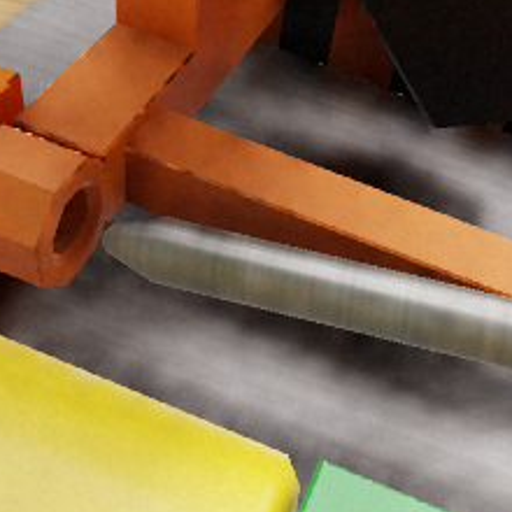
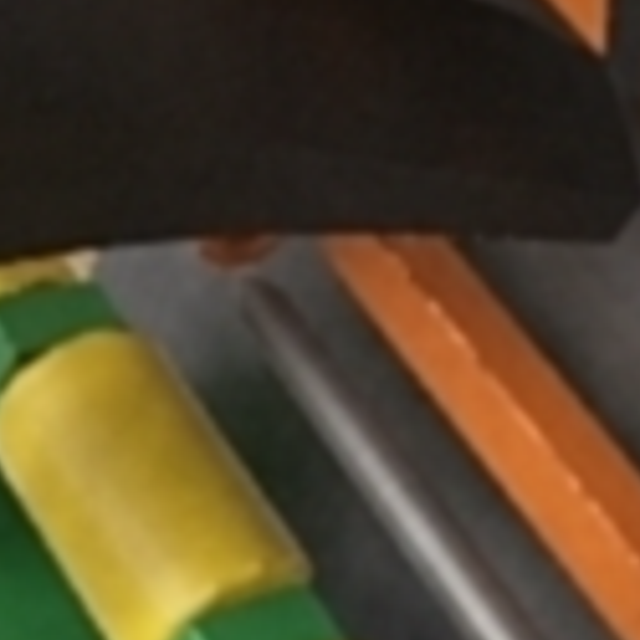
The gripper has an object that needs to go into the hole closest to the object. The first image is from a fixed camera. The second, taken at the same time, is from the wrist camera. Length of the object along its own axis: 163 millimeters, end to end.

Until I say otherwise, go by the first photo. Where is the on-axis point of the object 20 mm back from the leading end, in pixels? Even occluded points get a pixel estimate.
[320, 288]
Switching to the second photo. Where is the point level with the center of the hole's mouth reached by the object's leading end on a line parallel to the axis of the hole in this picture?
[222, 250]
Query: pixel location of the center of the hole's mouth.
[255, 228]
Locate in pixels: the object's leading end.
[244, 280]
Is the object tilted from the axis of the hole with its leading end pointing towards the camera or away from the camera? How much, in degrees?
8° away
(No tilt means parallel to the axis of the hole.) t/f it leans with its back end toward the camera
true
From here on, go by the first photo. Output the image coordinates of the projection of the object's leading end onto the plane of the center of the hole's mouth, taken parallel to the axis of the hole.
[58, 217]
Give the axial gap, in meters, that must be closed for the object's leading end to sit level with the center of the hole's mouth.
0.0049 m
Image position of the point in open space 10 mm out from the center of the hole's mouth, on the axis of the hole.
[171, 262]
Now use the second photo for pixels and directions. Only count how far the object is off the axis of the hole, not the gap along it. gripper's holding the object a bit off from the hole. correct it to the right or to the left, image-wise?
to the right
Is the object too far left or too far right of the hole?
left
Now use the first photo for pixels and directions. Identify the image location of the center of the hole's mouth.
[77, 224]
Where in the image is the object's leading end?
[107, 236]
